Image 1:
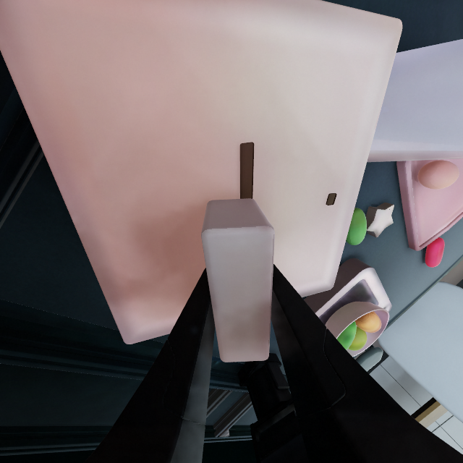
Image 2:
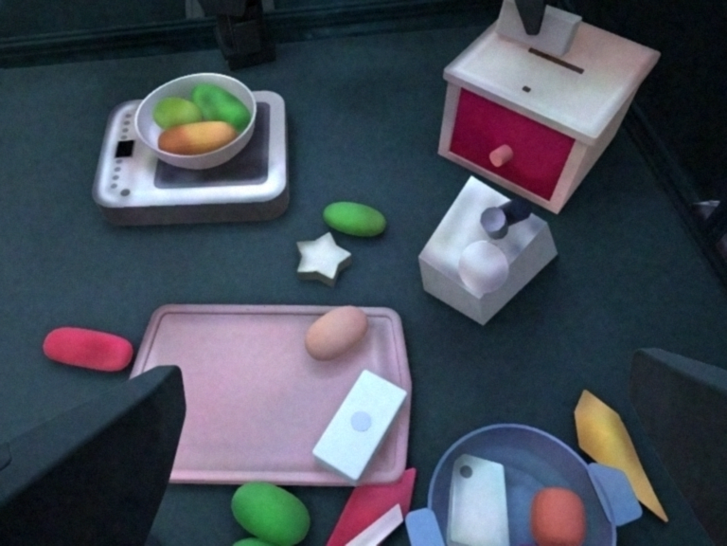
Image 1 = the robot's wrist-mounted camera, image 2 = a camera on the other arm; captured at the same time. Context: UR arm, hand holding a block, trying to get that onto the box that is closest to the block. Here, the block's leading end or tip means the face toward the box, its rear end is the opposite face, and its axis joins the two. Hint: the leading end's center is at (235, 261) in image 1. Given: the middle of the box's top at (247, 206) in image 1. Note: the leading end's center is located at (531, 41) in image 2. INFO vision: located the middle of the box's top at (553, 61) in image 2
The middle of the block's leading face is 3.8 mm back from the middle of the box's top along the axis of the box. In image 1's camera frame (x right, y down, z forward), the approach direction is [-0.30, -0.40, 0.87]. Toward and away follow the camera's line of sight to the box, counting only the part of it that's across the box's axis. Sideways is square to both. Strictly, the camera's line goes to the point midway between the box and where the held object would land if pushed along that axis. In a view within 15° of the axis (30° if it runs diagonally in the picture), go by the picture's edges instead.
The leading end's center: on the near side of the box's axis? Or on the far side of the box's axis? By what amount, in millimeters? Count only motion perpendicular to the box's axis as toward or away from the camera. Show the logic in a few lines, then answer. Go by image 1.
Image 1: leading end at (235, 261), box at (247, 206)
Image 2: leading end at (531, 41), box at (553, 61)
Let g be the gap along the axis, d the offset away from image 1's camera, and s the offset to the right in image 1
s ≈ -23.8 mm
In image 1 it looks 12.5 mm out along the axis: 0.47 g + 0.85 d + 0.24 s = 12.5
In image 2 it looks 12.3 mm out along the axis: 0.82 g - 0.19 d - 0.54 s = 12.3
Solving: g = 3.8 mm, d = 19.3 mm
Answer: far side, 19.3 mm
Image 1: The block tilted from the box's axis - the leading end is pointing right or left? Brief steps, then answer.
Leading end at (235, 261)
30 mm back along its center line: (239, 305)
If it were straight, that would be at (258, 301)
The difference has a component of 16.7 px left
At about 2.44 px/mm, that's 16.7 / 2.44 = 6.8 mm
Its rear end leans asin(6.8 / 30) = 13° that way, so its leading end points right
Answer: right
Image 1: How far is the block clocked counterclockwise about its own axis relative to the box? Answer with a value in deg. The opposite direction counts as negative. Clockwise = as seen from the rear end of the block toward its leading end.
2
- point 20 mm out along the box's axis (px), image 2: (559, 42)
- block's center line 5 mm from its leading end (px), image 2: (533, 36)
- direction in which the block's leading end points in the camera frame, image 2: [-0.14, 0.72, 0.68]
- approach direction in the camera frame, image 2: [0.00, 0.55, 0.84]
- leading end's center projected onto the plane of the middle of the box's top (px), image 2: (530, 45)
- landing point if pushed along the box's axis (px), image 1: (233, 257)
